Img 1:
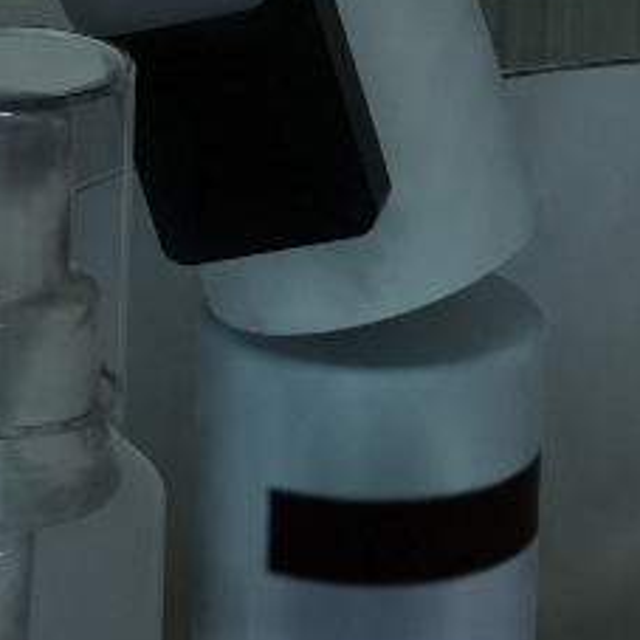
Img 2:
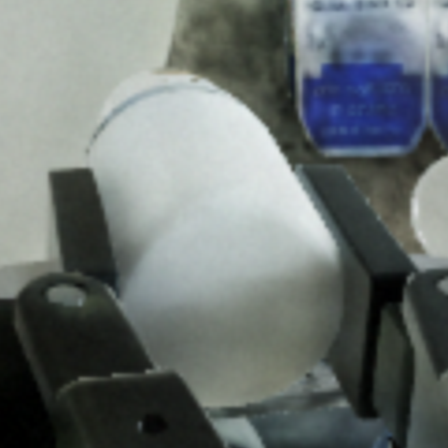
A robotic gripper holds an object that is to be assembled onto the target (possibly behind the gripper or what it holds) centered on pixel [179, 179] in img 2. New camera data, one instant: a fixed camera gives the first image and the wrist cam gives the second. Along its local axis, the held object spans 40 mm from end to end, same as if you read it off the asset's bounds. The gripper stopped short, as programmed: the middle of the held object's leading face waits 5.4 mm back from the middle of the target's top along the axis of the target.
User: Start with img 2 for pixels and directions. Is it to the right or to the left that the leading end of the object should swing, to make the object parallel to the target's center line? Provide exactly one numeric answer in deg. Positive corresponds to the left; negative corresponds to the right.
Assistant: -7
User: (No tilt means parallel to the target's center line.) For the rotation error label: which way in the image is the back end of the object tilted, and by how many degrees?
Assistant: Right, 7°
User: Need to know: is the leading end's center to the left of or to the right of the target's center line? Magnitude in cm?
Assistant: 0.00 cm
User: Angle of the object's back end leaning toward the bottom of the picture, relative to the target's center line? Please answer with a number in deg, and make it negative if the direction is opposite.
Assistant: 17
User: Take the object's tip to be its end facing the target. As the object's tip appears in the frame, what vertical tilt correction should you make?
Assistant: Tip tilted down
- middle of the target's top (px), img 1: [373, 304]
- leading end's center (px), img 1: [376, 253]
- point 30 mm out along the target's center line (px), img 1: [381, 13]
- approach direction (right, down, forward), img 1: [-0.03, 0.95, 0.32]
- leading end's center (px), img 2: [180, 183]
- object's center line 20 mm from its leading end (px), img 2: [200, 239]
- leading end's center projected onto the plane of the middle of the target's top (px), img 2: [178, 178]
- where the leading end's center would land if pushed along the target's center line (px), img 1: [374, 304]
